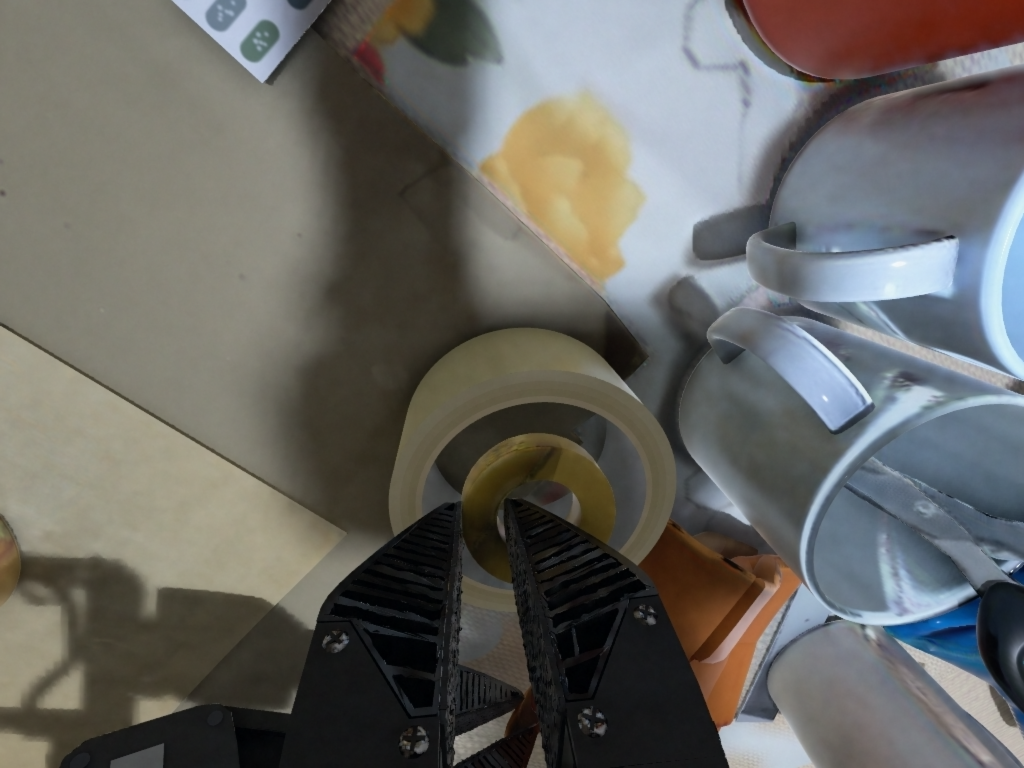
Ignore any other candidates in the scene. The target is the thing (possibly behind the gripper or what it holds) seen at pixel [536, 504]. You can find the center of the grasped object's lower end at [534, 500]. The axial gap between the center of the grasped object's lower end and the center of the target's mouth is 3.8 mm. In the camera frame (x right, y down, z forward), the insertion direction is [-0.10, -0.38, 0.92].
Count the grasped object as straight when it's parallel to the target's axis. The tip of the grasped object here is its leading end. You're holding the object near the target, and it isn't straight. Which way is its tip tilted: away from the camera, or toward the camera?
away

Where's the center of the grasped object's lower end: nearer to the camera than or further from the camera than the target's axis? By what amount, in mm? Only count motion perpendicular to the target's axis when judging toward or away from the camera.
Nearer, 4.9 mm

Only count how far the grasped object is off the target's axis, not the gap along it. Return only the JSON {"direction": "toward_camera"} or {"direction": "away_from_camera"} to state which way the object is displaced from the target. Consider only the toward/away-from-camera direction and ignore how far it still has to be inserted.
{"direction": "toward_camera"}

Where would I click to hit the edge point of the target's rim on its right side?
[646, 477]

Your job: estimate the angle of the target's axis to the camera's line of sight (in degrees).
37.9°

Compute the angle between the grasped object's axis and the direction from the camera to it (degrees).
30.1°

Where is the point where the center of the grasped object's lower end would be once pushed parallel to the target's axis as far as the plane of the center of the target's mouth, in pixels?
[532, 493]
